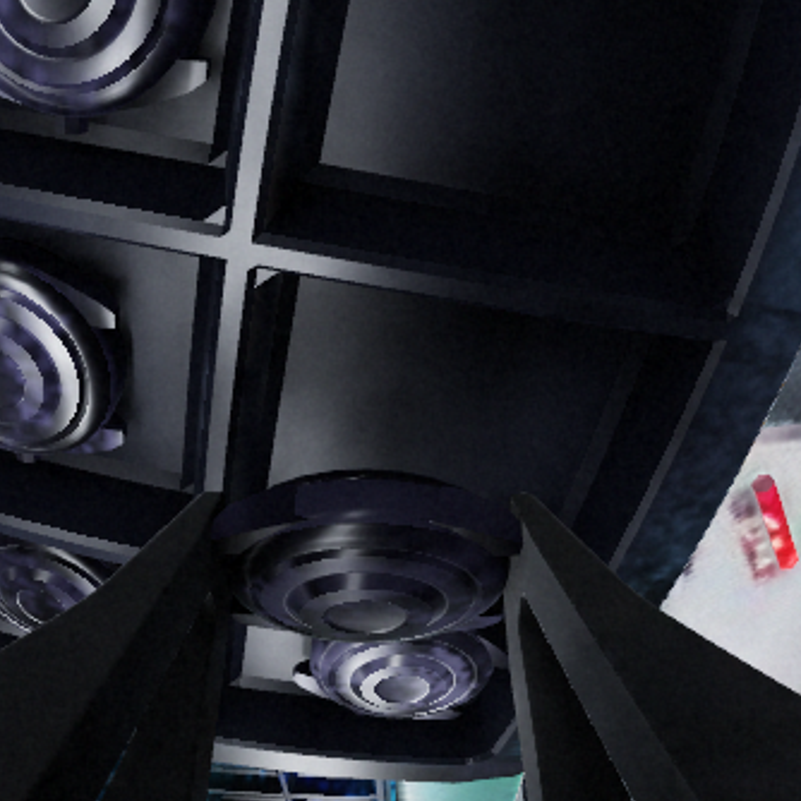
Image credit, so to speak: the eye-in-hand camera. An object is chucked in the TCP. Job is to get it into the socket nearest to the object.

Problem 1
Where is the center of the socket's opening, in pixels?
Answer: (452, 478)

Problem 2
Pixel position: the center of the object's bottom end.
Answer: (367, 539)

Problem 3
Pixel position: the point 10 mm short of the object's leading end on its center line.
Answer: (366, 600)

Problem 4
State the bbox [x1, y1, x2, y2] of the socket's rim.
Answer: [216, 265, 724, 613]

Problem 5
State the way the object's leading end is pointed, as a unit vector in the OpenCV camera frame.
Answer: [-0.01, -0.59, 0.80]

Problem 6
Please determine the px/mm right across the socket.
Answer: 6.6

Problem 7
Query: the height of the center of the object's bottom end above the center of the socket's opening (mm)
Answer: 9.4 mm

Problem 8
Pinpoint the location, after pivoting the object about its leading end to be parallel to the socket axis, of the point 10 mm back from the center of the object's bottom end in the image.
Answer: (366, 590)

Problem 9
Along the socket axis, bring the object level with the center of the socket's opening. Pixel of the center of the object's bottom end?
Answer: (367, 496)

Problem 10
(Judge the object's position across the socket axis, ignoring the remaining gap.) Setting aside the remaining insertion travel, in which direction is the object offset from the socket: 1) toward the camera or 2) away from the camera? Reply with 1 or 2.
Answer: 2

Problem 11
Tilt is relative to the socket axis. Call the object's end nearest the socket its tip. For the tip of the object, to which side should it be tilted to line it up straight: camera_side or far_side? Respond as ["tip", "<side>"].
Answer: ["tip", "far_side"]

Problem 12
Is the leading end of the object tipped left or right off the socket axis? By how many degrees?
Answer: Right, 1°
